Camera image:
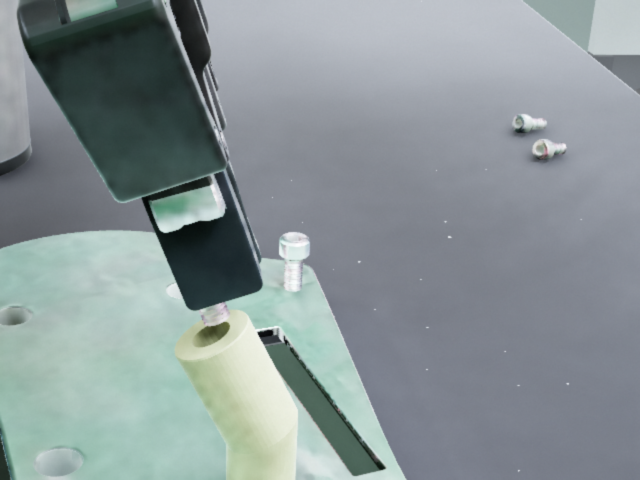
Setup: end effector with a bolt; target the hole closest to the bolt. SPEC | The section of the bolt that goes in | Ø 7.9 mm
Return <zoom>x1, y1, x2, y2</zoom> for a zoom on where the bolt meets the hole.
<zoom>160, 280, 270, 390</zoom>
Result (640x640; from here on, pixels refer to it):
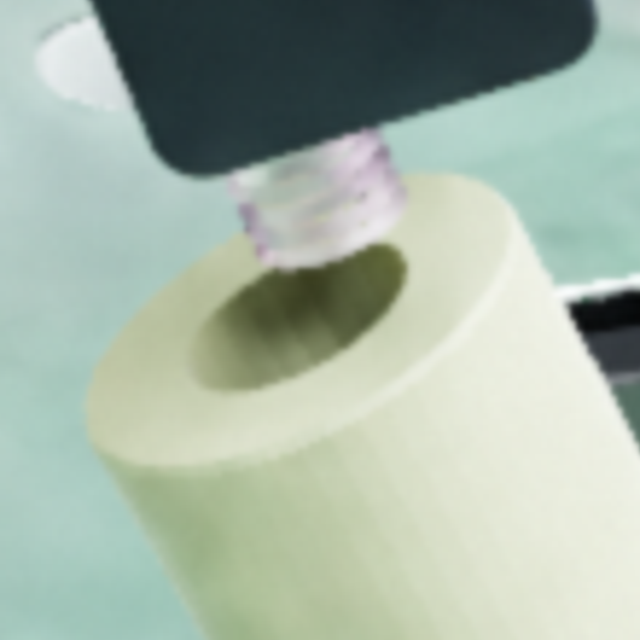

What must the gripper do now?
Tilt the bolt's rear end 5 degrees left, pivoting on its leading end. Move the bolt 3.6 mm left. Then slide it straight in.
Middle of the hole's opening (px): (296, 315)
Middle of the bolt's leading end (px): (331, 221)
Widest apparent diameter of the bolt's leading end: 165 px
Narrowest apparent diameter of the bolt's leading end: 73 px
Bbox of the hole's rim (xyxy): [185, 240, 407, 393]
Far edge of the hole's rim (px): (271, 268)
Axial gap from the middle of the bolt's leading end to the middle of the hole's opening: 3.3 mm
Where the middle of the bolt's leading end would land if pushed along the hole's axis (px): (360, 276)
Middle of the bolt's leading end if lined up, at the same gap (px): (266, 261)
